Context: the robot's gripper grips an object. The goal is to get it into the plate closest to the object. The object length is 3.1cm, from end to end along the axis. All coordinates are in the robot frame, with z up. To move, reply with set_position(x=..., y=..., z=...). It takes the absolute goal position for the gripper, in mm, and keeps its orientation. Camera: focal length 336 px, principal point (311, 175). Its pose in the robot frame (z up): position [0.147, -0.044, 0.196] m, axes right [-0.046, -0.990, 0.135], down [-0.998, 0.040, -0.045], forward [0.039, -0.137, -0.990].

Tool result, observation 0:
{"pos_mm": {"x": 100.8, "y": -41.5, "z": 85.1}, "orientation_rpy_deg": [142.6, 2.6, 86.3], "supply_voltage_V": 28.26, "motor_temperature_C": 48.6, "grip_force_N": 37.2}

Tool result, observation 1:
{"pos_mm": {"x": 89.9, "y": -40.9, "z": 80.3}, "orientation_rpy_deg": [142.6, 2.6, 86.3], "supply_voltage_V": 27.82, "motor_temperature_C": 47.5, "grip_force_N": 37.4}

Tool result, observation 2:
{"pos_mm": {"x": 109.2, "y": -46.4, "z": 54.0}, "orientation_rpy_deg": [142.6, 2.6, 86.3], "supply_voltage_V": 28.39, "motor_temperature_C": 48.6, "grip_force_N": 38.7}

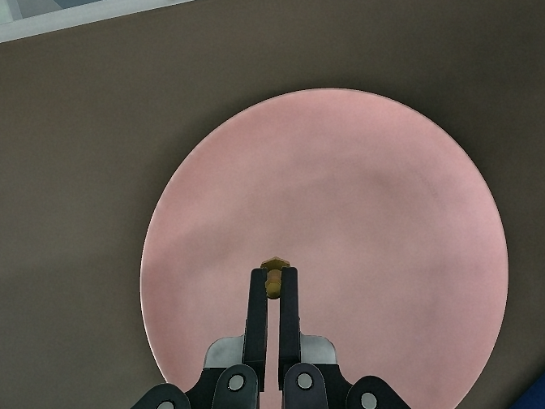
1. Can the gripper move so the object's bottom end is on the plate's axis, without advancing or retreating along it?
set_position(x=103.1, y=-80.5, z=54.0)

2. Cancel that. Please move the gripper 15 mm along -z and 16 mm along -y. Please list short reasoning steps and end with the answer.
Now at {"x": 109.2, "y": -46.4, "z": 54.0}
Move by {"x": 0.0, "y": -16.0, "z": -15.0}
x: 109.2 + 0.0 = 109.2
y: -46.4 - 16.0 = -62.4
z: 54.0 - 15.0 = 39.0
So: set_position(x=109.2, y=-62.4, z=39.0)

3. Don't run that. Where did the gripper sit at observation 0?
{"x": 100.8, "y": -41.5, "z": 85.1}
